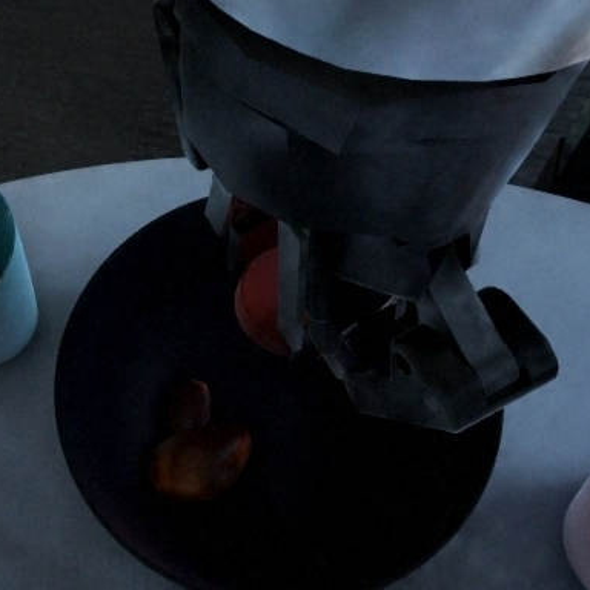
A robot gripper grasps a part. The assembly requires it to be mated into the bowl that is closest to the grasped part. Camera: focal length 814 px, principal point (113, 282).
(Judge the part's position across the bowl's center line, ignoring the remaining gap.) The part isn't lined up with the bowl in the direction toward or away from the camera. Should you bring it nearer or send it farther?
Nearer
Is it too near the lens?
No
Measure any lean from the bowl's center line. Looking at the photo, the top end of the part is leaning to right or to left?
right
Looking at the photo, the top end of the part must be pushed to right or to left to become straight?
left
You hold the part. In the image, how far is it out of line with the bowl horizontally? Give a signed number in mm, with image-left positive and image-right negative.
-6.1 mm
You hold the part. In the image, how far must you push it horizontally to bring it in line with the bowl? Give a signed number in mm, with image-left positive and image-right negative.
+6.1 mm
